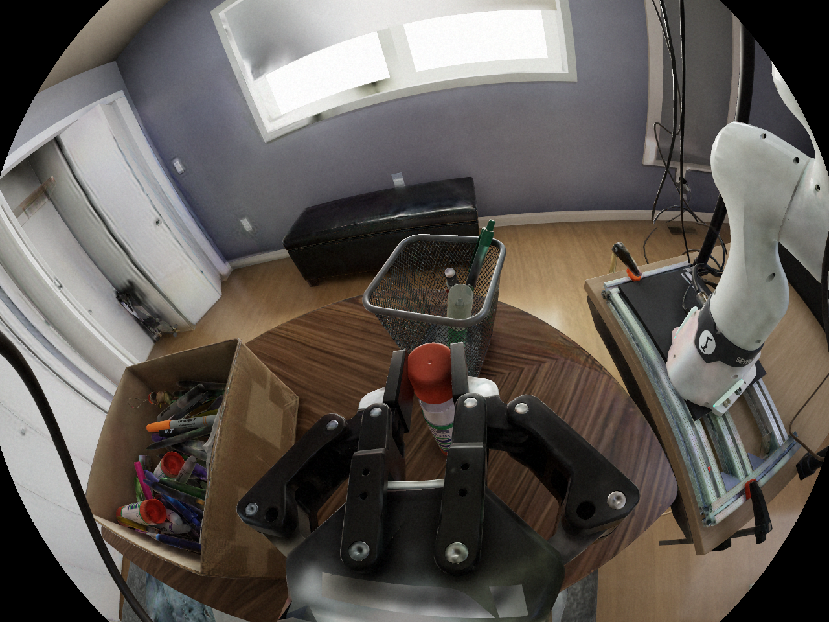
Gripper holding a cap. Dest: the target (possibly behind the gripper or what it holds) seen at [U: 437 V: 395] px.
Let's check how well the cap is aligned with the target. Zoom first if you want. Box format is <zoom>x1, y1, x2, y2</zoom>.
<zoom>400, 320, 500, 420</zoom>
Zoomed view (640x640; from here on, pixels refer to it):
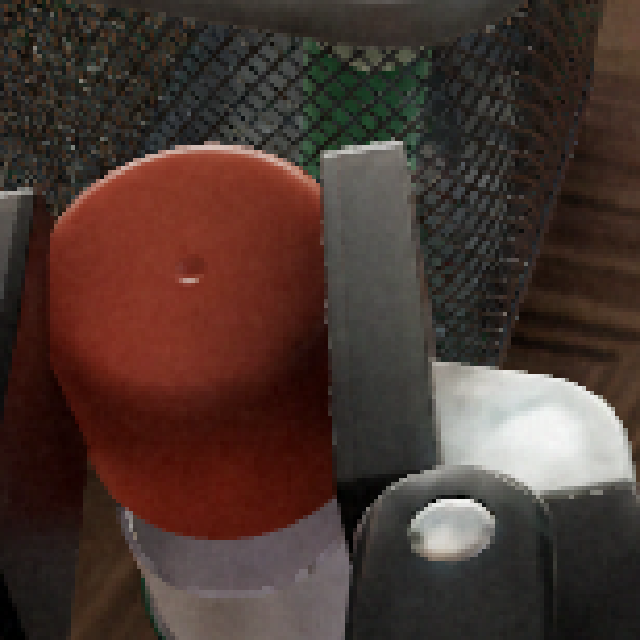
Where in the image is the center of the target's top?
(239, 485)
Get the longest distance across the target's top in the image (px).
252 px
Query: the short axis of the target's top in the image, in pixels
218 px
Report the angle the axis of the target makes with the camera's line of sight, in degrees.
28°
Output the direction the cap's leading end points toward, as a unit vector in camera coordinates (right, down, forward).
[0.21, 0.68, 0.70]
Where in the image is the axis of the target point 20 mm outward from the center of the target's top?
(202, 381)
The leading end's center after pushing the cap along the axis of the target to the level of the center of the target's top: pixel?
(258, 483)
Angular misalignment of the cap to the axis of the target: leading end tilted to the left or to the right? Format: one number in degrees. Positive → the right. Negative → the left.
0
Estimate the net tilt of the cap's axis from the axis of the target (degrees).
1°
